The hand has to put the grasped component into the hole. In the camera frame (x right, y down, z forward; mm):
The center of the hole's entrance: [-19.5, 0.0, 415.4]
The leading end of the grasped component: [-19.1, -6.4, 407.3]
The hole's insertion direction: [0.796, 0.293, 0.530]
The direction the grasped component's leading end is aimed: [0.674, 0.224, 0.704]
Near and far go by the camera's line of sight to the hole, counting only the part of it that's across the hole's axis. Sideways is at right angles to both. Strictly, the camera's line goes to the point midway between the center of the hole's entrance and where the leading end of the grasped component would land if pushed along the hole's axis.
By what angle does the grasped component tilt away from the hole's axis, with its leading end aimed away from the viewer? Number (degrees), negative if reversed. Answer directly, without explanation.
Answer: +13
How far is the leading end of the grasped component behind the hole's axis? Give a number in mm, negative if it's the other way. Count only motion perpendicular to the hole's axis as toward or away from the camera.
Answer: -6
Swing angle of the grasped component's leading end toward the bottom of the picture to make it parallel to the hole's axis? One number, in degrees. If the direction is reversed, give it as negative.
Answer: +1
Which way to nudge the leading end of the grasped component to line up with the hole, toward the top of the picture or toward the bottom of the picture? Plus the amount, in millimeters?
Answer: down, 6 mm
